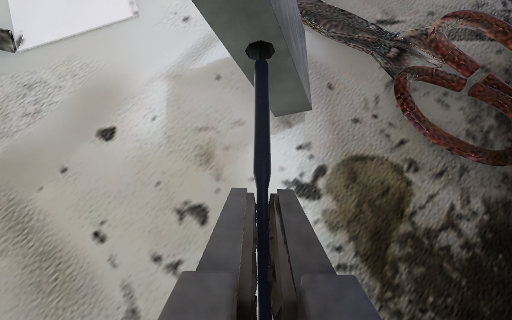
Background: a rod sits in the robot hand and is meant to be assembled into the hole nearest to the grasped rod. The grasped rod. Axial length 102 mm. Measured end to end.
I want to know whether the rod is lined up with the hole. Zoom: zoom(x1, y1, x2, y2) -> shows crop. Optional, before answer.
zoom(180, 0, 320, 140)
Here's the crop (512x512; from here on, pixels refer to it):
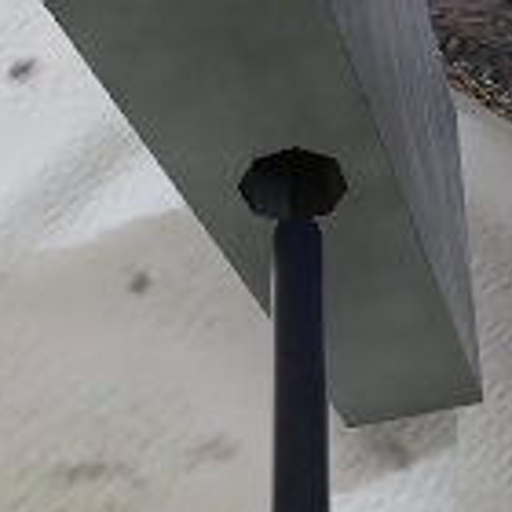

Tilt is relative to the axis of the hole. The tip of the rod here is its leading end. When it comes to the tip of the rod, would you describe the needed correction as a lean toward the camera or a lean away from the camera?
Toward

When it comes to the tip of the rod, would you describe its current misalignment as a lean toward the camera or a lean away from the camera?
Away
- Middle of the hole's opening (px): (293, 187)
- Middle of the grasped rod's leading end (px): (297, 235)
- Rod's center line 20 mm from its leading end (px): (300, 381)
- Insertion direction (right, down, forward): [-0.02, -0.96, 0.29]
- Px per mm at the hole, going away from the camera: 6.7
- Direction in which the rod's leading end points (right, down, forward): [0.00, -0.85, 0.52]
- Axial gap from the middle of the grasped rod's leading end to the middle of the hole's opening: 6 mm
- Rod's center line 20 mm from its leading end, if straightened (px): (303, 412)
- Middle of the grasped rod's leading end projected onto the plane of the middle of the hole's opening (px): (296, 190)
